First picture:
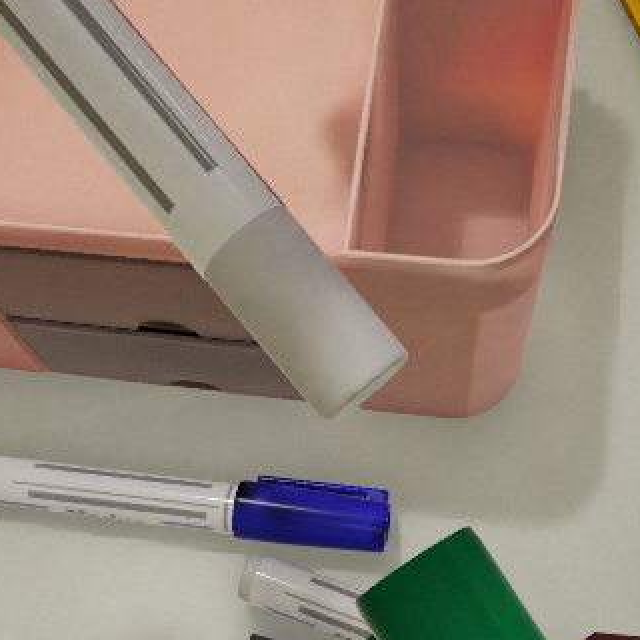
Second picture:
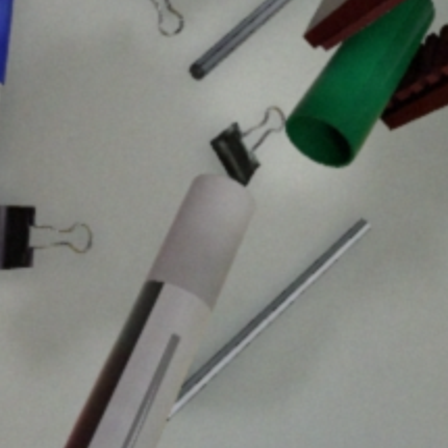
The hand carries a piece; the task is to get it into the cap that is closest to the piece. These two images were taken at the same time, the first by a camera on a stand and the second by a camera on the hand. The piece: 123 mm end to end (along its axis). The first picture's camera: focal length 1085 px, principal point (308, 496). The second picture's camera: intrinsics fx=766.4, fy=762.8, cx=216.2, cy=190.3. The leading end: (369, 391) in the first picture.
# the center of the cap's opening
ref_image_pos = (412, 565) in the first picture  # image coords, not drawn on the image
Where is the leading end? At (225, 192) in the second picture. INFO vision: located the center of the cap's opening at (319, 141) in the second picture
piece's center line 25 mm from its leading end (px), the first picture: (240, 237)
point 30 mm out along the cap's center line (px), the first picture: (271, 356)
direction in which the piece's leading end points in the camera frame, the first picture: [0.64, 0.77, -0.05]
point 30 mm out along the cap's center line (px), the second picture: (245, 255)
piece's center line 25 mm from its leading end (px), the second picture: (174, 305)
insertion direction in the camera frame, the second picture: [0.52, -0.74, 0.43]
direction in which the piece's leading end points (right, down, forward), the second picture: [0.37, -0.81, 0.47]
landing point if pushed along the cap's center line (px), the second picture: (278, 115)
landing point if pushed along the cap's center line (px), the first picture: (467, 533)
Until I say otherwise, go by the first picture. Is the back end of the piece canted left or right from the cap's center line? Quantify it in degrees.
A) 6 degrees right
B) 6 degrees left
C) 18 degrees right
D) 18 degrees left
B
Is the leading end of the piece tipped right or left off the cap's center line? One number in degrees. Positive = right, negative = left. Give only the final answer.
6
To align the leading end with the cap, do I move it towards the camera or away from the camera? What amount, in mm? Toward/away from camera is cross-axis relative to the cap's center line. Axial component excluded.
6.5 mm towards
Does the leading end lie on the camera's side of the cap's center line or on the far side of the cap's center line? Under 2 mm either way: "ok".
far side
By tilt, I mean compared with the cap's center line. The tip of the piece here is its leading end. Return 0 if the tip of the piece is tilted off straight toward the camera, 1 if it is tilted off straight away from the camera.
1
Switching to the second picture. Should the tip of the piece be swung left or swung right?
It should be swung right.
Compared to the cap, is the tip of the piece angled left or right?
Left.
